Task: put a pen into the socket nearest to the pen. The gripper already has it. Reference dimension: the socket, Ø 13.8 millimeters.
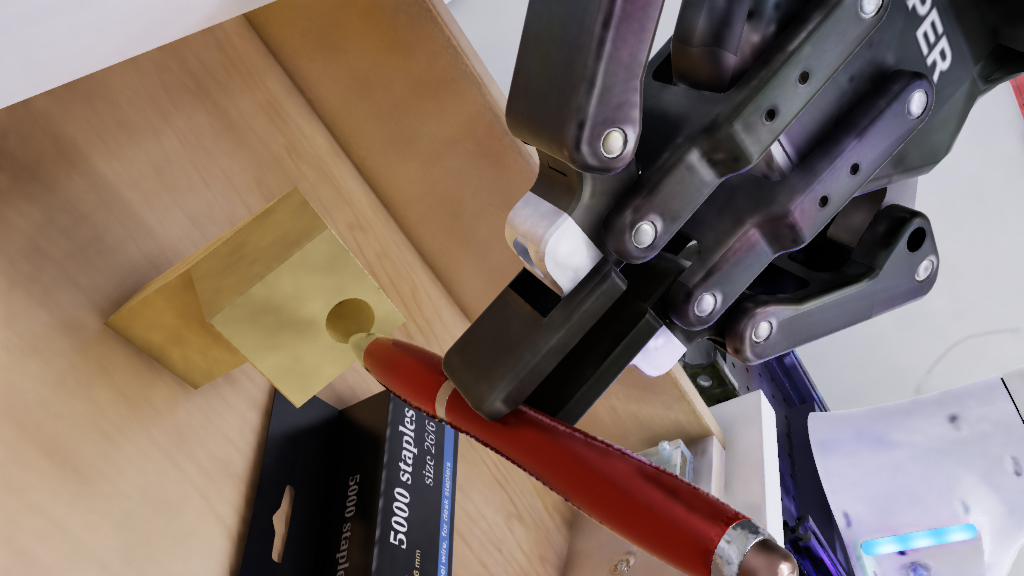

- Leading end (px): (355, 341)
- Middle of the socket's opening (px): (350, 321)
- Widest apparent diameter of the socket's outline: 51 px
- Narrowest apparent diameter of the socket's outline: 43 px
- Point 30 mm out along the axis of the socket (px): (384, 371)
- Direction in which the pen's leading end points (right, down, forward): [-0.57, -0.18, 0.80]
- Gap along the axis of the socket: 9 mm
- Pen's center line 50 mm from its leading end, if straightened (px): (420, 442)
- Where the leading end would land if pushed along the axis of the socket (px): (346, 327)
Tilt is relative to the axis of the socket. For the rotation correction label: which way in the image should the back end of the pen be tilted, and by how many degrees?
Left, 9.5°
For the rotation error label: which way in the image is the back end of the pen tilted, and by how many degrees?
Right, 9.5°
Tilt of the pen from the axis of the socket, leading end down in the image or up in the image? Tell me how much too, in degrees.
Down, 9.6°
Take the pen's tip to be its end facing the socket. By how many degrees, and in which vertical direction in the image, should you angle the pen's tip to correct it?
9.6° up
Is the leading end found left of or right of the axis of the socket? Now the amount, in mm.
Left, 1 mm
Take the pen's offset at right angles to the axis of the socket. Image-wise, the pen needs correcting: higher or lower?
Higher
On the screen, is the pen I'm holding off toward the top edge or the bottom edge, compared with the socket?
bottom
